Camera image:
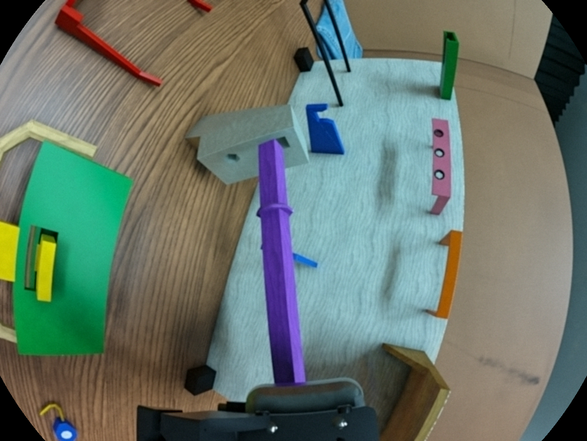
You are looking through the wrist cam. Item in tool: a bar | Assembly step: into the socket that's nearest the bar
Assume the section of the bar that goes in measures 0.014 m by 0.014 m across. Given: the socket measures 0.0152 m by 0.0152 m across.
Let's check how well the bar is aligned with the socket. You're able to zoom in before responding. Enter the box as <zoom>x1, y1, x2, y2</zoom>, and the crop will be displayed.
<zoom>200, 110, 310, 220</zoom>
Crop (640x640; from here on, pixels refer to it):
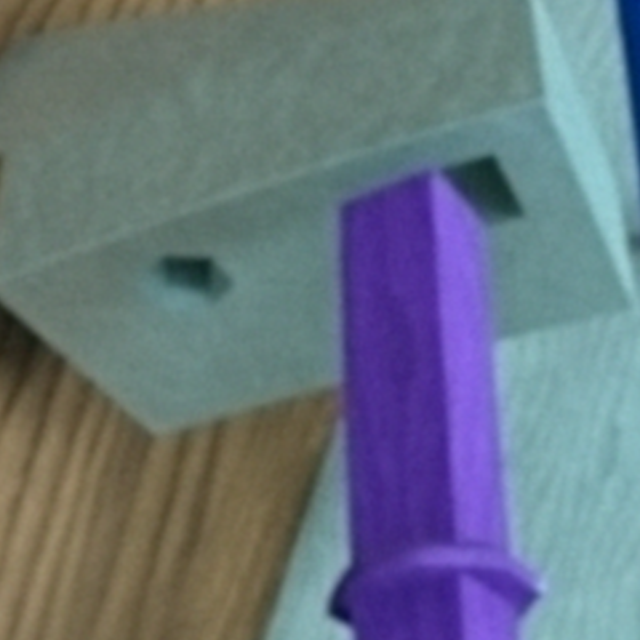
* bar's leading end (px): [410, 212]
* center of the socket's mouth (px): [460, 199]
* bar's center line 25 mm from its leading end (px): [420, 371]
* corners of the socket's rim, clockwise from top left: [391, 182], [494, 152], [527, 216], [429, 243]
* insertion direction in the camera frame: [-0.10, -0.93, 0.36]
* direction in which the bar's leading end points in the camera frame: [-0.09, -0.94, 0.34]
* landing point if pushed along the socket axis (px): [407, 154]

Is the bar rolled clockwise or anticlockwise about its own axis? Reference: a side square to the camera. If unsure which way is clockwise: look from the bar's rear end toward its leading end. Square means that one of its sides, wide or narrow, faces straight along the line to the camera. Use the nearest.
anticlockwise

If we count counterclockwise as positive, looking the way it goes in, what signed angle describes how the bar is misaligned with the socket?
8°

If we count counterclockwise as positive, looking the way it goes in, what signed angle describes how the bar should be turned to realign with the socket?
-8°

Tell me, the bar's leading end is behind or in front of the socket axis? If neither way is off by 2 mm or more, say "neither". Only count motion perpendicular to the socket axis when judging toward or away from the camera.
in front
